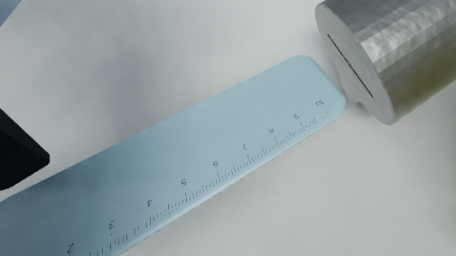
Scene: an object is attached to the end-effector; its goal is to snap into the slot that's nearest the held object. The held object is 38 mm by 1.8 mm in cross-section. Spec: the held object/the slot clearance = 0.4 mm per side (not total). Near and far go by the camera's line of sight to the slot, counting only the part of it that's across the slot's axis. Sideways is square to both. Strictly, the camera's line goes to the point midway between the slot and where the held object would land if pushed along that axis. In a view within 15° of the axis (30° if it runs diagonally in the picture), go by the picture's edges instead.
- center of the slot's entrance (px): [348, 63]
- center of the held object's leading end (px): [327, 74]
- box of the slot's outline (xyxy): [326, 33, 374, 99]
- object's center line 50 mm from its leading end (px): [209, 139]
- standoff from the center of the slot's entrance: 13.0 mm
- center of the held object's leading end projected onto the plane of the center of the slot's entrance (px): [352, 58]
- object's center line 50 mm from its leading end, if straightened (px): [215, 143]
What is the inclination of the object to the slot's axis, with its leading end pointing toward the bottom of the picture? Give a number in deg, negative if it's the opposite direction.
+3
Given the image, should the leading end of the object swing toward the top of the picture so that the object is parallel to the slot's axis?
yes
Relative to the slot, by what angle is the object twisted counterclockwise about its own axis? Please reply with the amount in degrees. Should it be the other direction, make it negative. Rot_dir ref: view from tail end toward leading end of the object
+19
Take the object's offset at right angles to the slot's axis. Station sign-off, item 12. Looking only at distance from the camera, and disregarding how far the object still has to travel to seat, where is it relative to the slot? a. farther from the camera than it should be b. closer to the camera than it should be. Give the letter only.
b
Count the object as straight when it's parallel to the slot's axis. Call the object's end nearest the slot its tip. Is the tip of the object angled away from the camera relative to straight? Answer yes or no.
yes
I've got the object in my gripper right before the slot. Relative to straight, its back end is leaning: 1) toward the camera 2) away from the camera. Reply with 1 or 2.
1
